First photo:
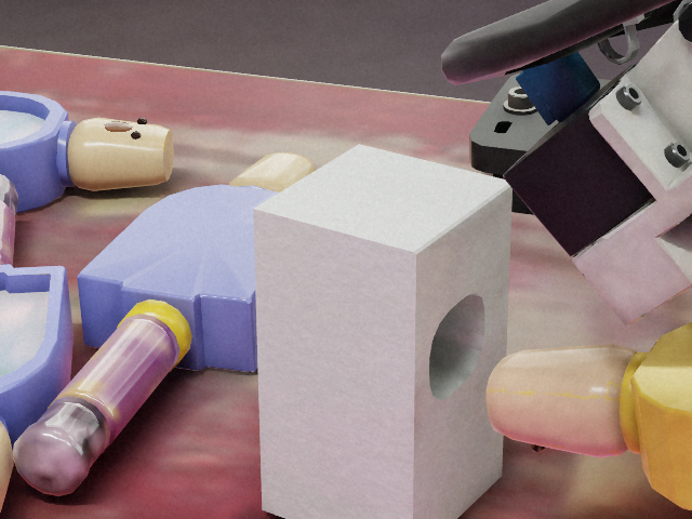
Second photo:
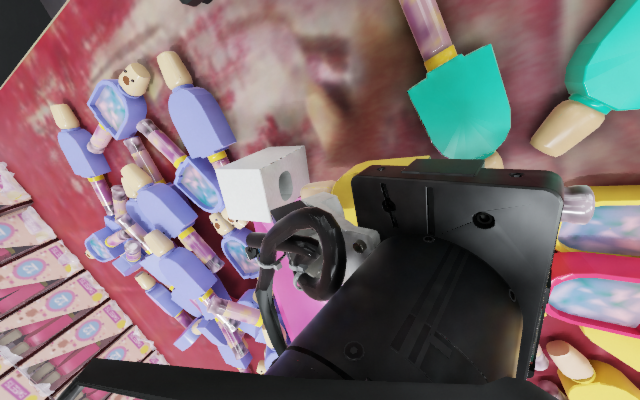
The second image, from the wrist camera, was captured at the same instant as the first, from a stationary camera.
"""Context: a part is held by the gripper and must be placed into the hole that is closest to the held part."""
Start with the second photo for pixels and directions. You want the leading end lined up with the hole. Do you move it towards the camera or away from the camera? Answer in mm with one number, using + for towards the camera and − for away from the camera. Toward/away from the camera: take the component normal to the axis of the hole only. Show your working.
The second photo: leading end at (305, 194), hole at (286, 185)
The first photo: leading end at (499, 393), hole at (457, 346)
Let g be the gap along the axis, d the offset away from the second photo's camera, and s the offset downward in the second photo
s ≈ 8.1 mm
In the second photo it looks 18.7 mm out along the axis: 0.87 g + 0.5 d - 0.01 s = 18.7
In the first photo it looks 8.2 mm across the axis (down is positive): 0.99 d + 0.17 s = 8.2
Solving: g = 17.6 mm, d = 6.9 mm
Answer: 6.9
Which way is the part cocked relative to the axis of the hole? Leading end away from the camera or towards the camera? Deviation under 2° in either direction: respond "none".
away
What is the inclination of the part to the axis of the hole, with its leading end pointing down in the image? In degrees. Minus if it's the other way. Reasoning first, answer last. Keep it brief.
Leading end at (305, 194)
50 mm back along its center line: (352, 196)
If it were straight, that would be at (356, 197)
The difference has a component of 0.5 px up in the image
At about 1.15 px/mm, that's 0.5 / 1.15 = 0.4 mm
Its back end leans asin(0.4 / 50) = 0° that way
Answer: 0
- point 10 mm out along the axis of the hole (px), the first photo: (492, 356)
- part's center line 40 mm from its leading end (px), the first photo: (654, 403)
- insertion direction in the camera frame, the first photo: [-0.84, -0.24, 0.49]
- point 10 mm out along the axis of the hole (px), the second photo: (295, 186)
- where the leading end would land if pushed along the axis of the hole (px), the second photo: (289, 194)
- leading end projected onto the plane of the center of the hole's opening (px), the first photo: (437, 374)
